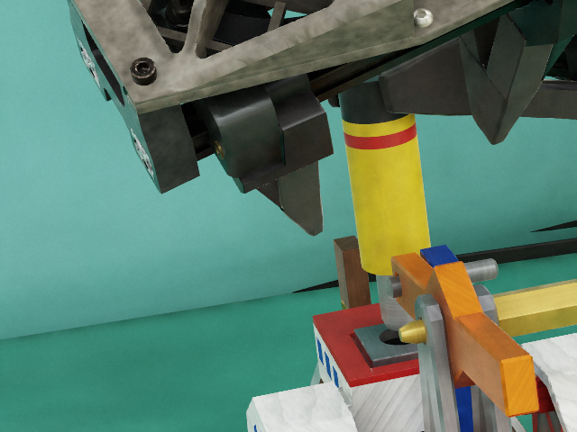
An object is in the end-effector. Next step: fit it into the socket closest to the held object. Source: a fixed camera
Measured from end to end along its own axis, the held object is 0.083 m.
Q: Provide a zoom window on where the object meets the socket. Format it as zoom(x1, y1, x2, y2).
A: zoom(210, 160, 470, 420)
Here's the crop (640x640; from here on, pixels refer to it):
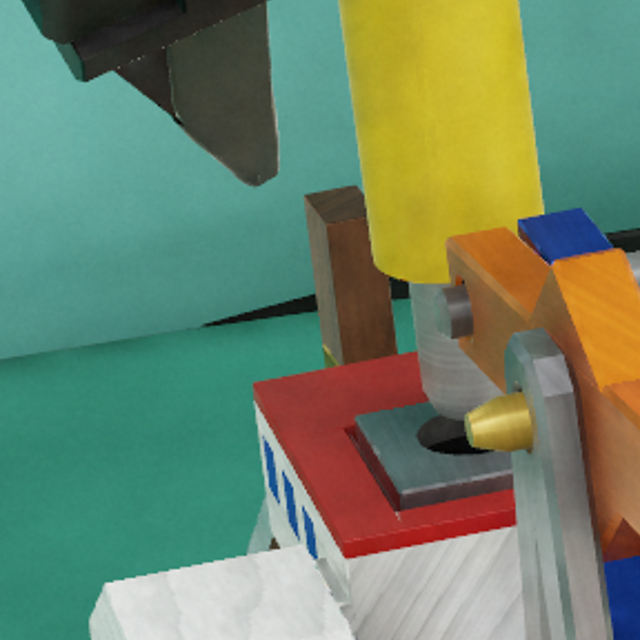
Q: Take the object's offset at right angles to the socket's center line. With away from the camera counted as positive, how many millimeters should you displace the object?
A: -4.5 mm
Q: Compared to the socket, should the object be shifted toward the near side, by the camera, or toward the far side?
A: Toward the near side, 4.5 mm.
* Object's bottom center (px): [479, 401]
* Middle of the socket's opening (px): [474, 430]
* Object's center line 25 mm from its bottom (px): [456, 221]
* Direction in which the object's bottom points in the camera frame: [0.14, 0.93, 0.34]
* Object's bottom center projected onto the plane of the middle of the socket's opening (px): [481, 415]
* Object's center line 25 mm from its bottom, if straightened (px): [459, 220]
